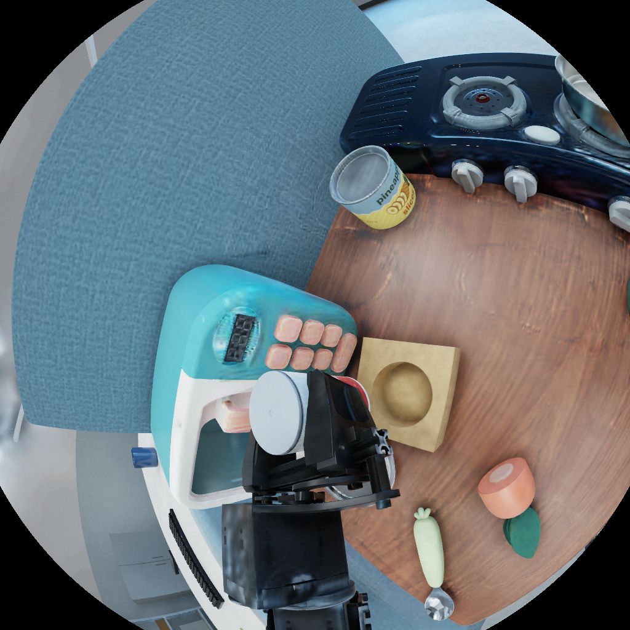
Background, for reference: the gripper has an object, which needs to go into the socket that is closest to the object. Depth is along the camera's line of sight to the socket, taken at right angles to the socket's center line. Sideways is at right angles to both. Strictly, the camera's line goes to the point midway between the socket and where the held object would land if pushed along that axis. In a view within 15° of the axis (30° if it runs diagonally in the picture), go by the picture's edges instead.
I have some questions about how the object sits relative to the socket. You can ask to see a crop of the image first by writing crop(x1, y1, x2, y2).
crop(200, 290, 480, 570)
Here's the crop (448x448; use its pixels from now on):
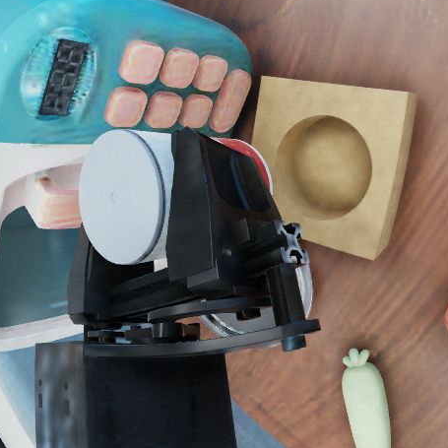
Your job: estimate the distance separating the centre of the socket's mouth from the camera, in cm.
18.8 cm
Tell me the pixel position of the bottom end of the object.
(230, 189)
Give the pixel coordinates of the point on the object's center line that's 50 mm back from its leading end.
(137, 196)
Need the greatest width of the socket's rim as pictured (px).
105 px
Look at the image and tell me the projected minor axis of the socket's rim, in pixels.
97 px
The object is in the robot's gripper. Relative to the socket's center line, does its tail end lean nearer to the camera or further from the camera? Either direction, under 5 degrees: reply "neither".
neither
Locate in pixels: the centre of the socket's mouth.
(320, 168)
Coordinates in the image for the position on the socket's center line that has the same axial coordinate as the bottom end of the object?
(284, 178)
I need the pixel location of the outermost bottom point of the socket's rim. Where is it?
(333, 219)
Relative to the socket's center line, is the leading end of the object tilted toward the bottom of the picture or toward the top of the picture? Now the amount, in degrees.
down, 4 degrees
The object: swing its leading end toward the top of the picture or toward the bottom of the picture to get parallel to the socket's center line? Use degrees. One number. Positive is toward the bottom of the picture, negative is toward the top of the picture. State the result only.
-4
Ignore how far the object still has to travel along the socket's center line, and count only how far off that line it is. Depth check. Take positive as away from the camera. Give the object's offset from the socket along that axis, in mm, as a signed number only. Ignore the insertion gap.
+27.0
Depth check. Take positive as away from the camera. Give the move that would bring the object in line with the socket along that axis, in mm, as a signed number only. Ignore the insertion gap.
-27.0
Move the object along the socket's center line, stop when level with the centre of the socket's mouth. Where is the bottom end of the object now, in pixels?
(272, 179)
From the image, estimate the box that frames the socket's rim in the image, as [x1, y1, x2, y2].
[274, 115, 371, 220]
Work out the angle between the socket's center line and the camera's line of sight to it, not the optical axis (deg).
24 degrees
